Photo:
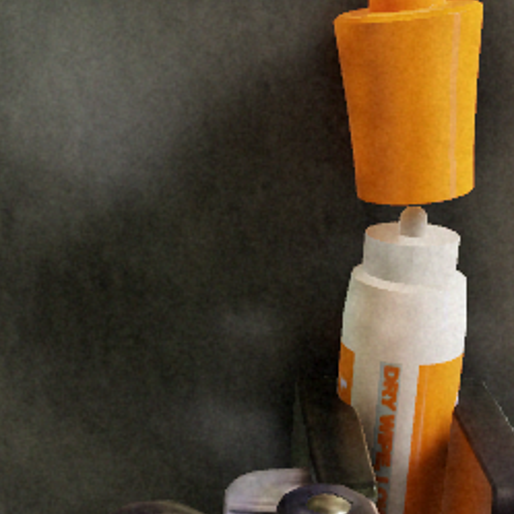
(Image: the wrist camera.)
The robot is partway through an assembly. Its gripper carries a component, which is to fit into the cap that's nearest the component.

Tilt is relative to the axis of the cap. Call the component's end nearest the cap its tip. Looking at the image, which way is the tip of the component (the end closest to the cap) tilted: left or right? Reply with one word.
right

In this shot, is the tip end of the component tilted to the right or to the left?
It's tilted to the right.
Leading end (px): [414, 206]
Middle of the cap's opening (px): [414, 190]
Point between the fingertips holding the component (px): [381, 434]
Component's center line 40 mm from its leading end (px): [389, 466]
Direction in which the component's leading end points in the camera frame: [0.01, -0.93, -0.37]
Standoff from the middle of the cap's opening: 2.2 mm
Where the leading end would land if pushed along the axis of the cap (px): [414, 190]
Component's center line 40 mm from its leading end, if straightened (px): [425, 466]
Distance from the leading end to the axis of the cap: 0.1 mm
